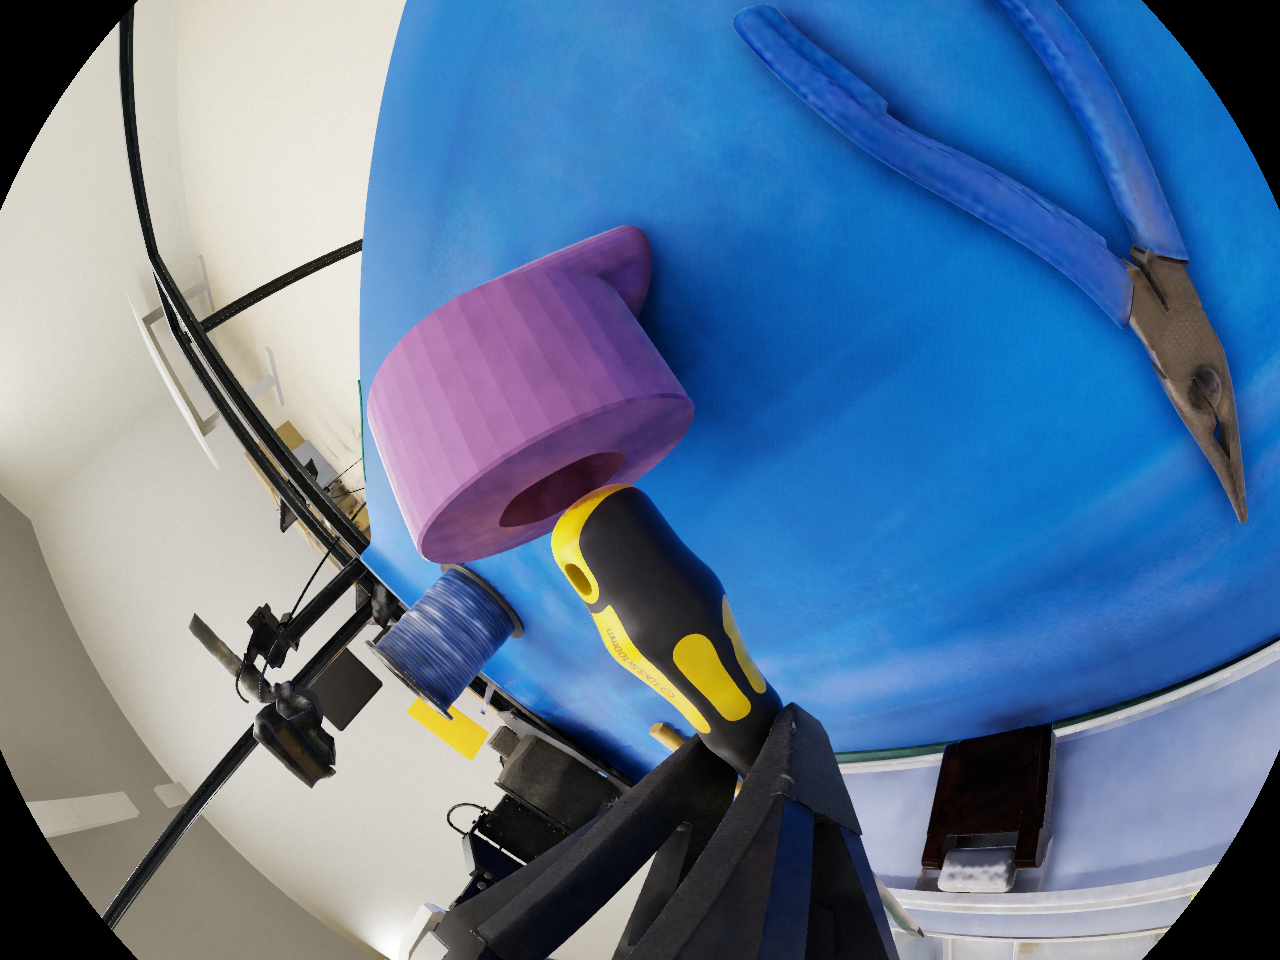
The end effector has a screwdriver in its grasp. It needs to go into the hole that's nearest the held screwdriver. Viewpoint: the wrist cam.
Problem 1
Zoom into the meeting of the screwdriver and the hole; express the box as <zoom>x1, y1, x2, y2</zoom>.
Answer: <zoom>270, 360, 840, 930</zoom>
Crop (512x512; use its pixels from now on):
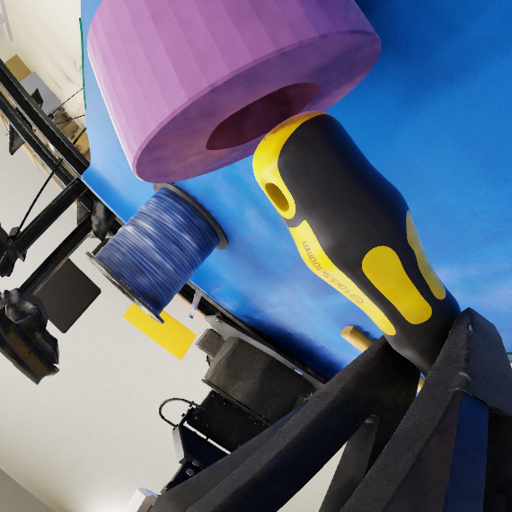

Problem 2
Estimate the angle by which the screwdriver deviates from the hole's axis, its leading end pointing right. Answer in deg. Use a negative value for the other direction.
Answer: -5

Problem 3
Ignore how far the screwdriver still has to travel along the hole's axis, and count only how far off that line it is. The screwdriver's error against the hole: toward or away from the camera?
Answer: Away

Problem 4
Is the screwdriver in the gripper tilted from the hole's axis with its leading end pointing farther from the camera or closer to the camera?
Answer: closer
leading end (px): (279, 124)
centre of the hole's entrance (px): (263, 118)
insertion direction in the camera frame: [-0.50, -0.84, 0.20]
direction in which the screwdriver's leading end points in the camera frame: [-0.57, -0.82, 0.07]
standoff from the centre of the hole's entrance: 2.5 mm
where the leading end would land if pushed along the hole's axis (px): (274, 115)
